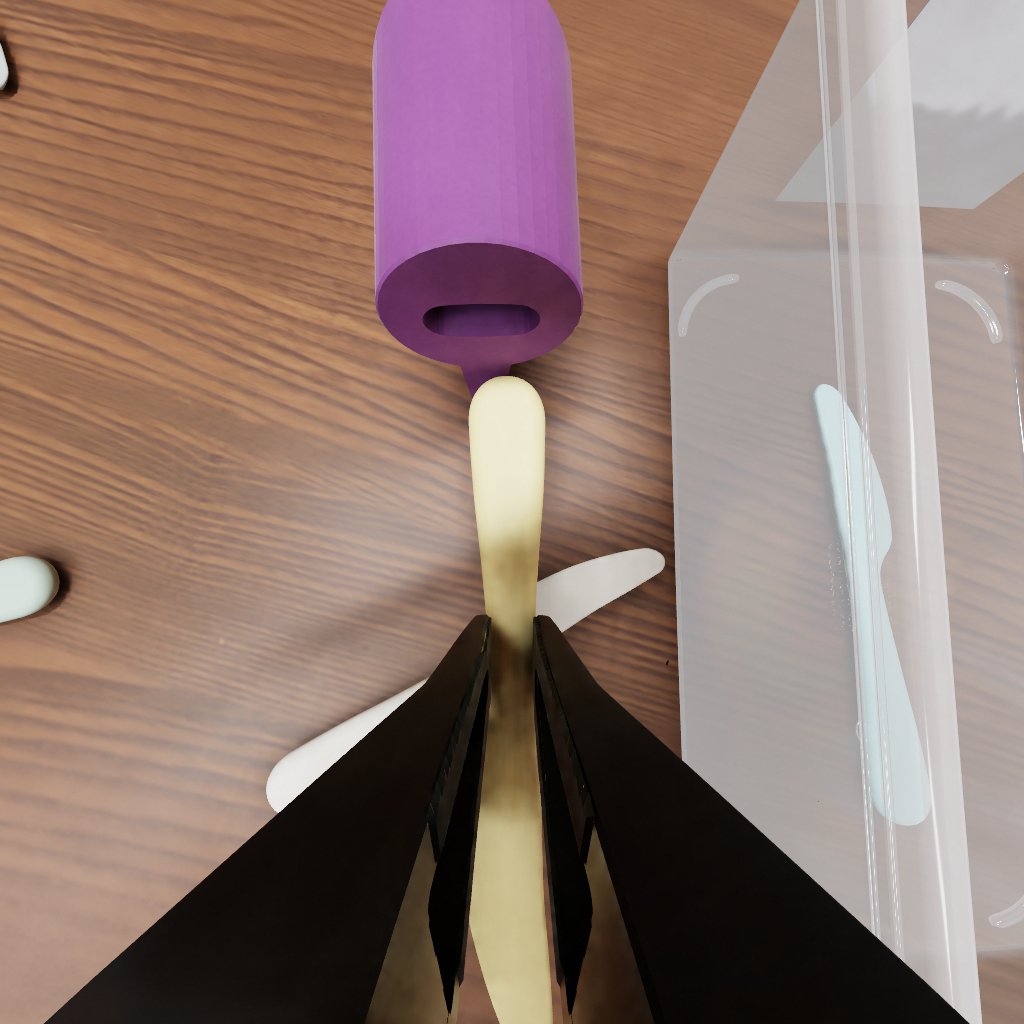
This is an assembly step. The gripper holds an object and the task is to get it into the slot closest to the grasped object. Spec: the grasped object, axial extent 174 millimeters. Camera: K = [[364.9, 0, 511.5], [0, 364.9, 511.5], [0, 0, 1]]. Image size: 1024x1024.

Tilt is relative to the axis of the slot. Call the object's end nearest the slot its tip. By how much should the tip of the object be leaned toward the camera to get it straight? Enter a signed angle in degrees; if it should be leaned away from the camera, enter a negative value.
3°
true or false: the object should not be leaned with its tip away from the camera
true
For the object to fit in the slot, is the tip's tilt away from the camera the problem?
Yes
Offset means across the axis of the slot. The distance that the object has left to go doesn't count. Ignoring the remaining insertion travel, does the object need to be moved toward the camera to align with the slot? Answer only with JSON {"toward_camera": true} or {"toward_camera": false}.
{"toward_camera": true}
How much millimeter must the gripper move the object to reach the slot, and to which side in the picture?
5.7 mm to the left
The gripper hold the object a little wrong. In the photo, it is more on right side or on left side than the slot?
Right side
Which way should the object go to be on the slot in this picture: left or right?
left
